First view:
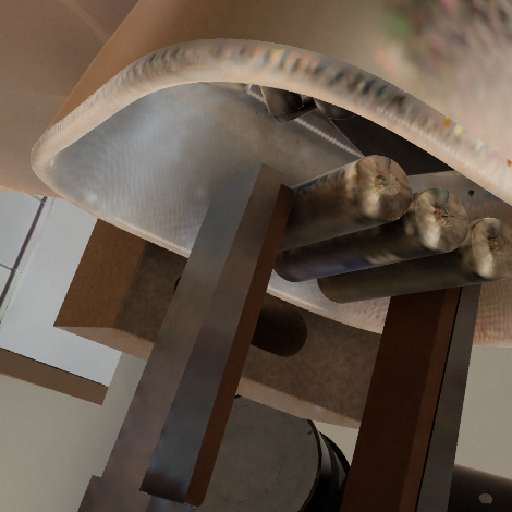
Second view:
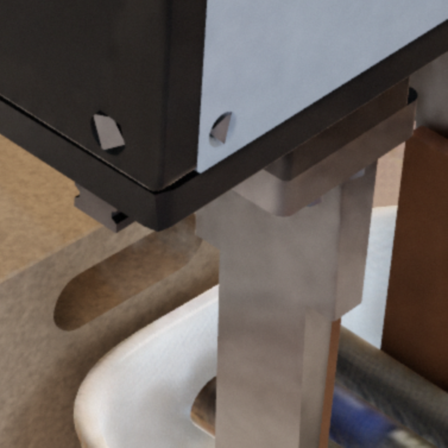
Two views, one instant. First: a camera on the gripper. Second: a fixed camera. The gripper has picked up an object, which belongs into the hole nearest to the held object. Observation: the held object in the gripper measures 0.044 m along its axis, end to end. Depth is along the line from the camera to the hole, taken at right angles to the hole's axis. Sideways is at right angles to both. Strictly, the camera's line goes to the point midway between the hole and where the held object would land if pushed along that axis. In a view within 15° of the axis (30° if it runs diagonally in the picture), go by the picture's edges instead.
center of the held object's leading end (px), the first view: [290, 257]
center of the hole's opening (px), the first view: [243, 313]
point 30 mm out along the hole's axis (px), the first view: [321, 312]
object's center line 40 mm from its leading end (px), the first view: [428, 222]
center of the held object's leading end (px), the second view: [256, 365]
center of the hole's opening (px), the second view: [130, 271]
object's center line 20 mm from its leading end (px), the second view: [353, 428]
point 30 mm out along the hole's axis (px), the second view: [264, 359]
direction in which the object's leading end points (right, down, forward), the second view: [-0.69, -0.45, 0.57]
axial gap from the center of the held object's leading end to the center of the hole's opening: 23 mm
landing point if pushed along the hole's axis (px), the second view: [155, 299]
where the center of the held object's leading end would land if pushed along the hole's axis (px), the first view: [234, 265]

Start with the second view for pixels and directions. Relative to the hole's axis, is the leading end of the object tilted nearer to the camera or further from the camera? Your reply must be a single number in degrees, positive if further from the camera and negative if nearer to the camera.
-4

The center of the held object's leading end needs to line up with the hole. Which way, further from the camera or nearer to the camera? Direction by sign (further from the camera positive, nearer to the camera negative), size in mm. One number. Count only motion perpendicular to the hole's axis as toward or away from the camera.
-10

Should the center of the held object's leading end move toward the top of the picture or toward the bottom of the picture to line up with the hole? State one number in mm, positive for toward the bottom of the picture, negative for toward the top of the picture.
-2

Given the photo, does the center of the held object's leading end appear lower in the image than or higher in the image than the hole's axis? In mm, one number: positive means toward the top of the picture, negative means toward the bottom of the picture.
-2

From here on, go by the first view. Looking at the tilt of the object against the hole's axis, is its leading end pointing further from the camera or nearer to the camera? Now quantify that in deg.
further, 1 degree

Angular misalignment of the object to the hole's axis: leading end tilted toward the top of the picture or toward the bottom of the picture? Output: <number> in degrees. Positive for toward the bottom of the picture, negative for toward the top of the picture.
3

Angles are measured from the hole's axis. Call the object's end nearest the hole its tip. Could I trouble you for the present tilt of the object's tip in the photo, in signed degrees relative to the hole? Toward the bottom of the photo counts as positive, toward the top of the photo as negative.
+3°
